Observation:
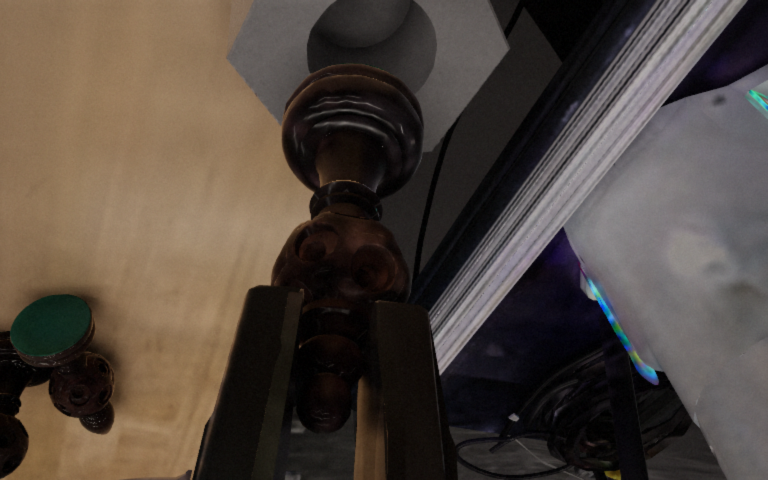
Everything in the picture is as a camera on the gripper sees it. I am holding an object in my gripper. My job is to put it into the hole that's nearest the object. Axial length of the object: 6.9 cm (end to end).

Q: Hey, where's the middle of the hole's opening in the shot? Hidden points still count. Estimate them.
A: (372, 54)

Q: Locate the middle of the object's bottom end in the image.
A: (354, 123)

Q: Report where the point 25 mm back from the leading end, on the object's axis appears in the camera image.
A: (346, 201)

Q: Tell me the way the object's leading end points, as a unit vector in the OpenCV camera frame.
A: [0.02, -0.68, 0.73]

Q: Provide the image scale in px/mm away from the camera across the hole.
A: 3.8

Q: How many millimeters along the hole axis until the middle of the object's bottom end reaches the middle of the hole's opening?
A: 30.9 mm

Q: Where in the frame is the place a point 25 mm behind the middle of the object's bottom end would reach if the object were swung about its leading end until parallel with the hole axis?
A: (369, 201)

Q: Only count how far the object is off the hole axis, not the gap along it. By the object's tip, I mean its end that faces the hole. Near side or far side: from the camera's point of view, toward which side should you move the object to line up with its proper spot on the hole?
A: Far side

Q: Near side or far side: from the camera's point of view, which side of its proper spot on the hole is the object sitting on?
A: Near side

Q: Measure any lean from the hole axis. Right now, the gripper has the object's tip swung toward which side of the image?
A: Right

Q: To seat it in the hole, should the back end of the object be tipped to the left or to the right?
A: right

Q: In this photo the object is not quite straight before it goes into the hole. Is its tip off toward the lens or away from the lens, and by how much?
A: Away from the lens, 2.0°

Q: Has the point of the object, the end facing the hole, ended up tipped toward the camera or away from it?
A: Away from it
